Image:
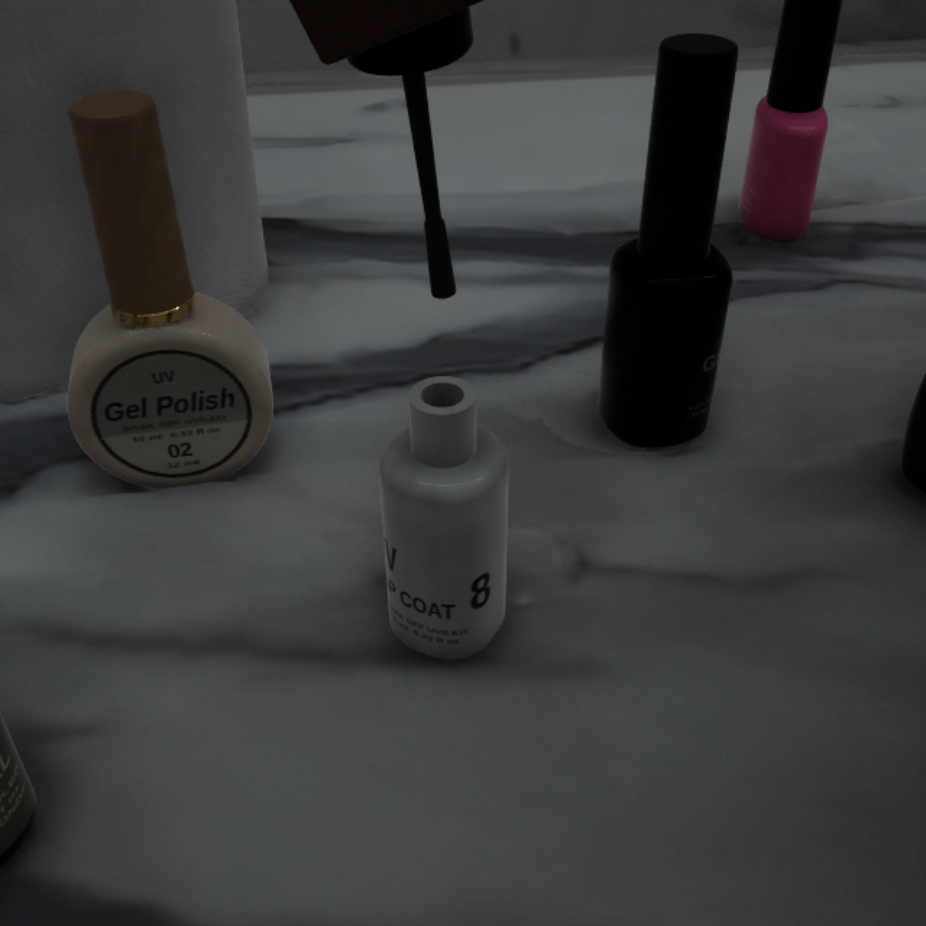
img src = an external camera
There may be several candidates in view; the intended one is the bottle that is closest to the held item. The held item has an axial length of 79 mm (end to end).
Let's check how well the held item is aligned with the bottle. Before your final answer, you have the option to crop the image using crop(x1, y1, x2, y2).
crop(210, 10, 630, 430)
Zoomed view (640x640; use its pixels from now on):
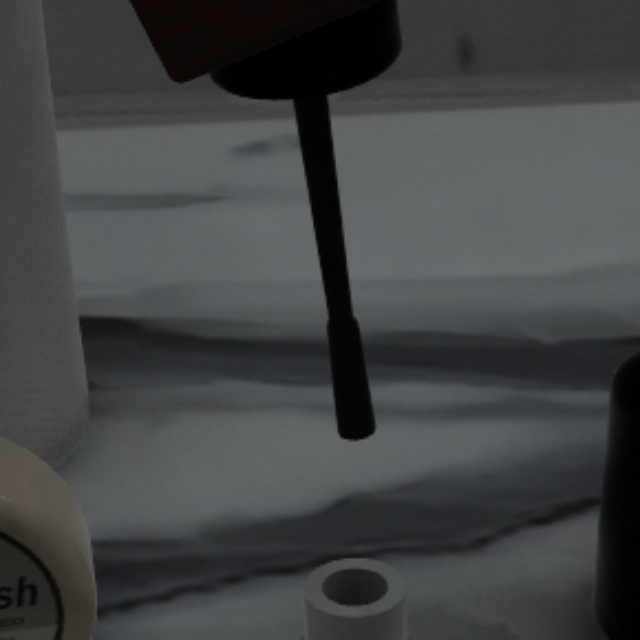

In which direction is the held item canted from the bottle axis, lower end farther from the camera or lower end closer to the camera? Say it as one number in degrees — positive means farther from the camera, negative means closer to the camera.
4

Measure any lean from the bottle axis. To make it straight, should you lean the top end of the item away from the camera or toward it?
away

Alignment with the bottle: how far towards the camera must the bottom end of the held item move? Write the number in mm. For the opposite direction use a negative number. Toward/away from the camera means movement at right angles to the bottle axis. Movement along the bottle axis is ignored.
2.0

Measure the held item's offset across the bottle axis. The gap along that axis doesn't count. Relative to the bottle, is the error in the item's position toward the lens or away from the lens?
Away from the lens

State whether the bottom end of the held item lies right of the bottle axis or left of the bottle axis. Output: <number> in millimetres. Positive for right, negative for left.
0.6

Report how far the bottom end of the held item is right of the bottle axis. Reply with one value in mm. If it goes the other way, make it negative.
0.6

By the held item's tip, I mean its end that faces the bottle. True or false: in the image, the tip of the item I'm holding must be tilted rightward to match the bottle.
False

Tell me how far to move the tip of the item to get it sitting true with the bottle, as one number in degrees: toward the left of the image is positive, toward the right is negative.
6°

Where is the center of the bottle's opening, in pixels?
(354, 586)

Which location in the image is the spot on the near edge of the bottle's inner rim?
(355, 606)

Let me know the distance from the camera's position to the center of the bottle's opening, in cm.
17.5 cm

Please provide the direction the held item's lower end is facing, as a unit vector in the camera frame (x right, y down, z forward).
[0.11, 0.74, 0.67]

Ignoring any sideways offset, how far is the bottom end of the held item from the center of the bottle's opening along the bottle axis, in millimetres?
18.0 mm

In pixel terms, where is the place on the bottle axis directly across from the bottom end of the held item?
(351, 439)
